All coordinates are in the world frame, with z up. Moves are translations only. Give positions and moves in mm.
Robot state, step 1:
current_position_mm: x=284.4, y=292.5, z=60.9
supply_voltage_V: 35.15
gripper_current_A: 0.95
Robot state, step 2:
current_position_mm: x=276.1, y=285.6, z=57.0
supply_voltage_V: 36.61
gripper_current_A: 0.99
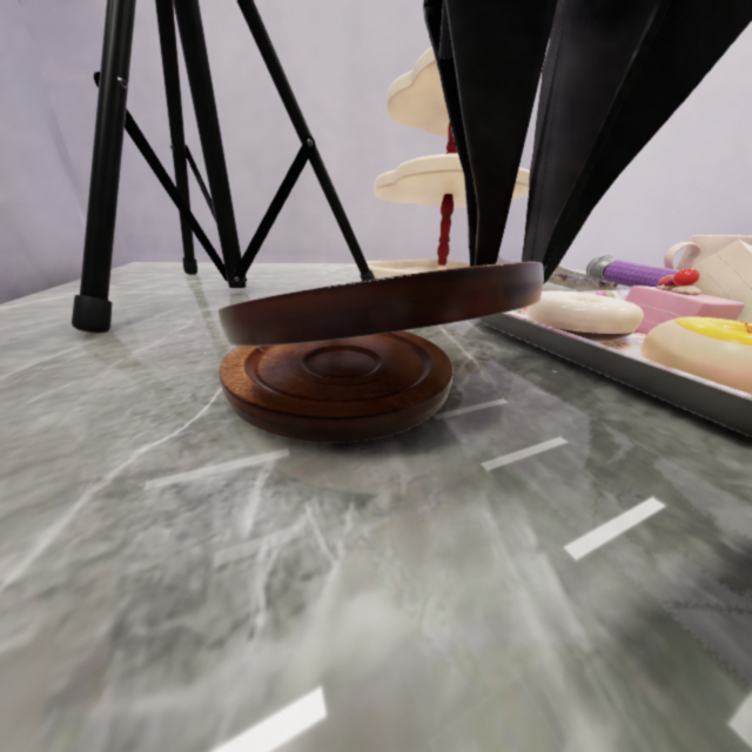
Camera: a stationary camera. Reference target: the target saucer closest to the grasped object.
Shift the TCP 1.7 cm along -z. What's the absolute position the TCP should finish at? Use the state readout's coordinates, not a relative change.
x=276.1, y=285.6, z=40.0
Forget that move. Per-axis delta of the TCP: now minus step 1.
x=-8.3, y=-6.9, z=-3.9
